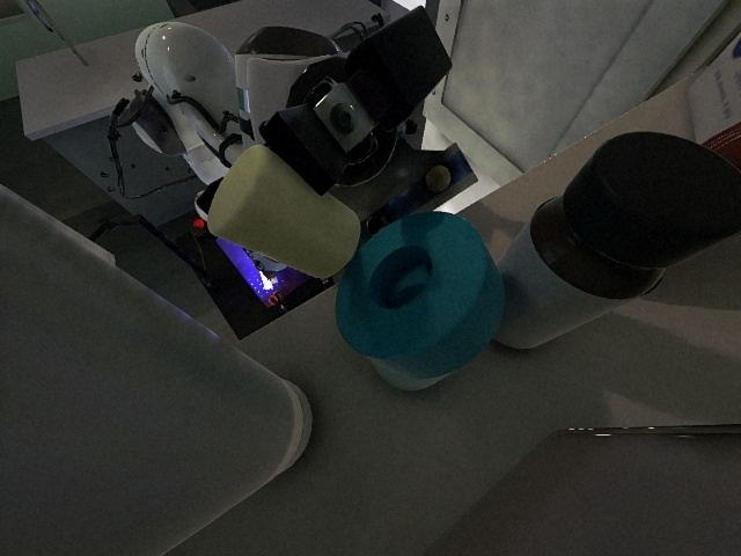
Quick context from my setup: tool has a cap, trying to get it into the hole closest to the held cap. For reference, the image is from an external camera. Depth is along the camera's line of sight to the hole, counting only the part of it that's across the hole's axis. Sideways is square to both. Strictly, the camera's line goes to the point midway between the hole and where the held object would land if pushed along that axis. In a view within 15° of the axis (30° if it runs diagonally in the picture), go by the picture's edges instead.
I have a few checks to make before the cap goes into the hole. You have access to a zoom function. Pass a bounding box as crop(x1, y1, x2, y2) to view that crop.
crop(190, 80, 460, 350)
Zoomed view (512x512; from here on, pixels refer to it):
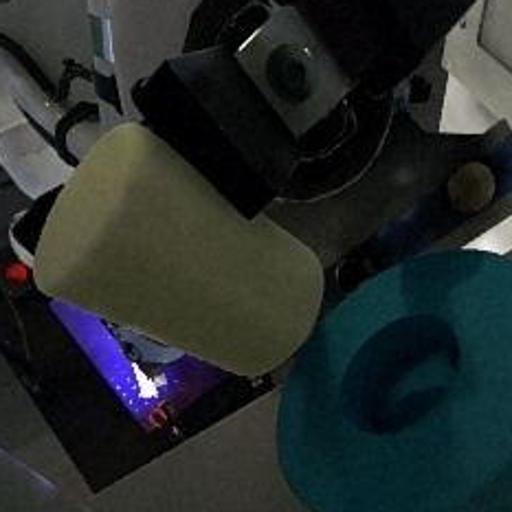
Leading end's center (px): (273, 311)
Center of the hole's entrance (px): (395, 371)
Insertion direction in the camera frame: [0.57, 0.52, 0.64]
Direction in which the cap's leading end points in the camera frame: [0.60, 0.34, 0.72]
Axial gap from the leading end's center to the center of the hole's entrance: 26.8 mm
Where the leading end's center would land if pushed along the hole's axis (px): (357, 387)
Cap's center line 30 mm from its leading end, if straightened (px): (131, 183)
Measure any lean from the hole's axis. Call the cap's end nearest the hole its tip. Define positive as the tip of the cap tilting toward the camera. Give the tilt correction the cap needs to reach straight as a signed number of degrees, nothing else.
8
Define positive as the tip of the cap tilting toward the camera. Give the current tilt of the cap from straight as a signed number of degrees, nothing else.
-8
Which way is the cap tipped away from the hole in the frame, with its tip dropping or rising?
rising
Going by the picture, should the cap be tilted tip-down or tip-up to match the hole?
tip-down
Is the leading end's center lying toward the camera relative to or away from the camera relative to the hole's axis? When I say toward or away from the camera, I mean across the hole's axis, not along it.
Away
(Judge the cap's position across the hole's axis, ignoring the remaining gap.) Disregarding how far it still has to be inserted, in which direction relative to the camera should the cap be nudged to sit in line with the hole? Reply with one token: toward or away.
toward
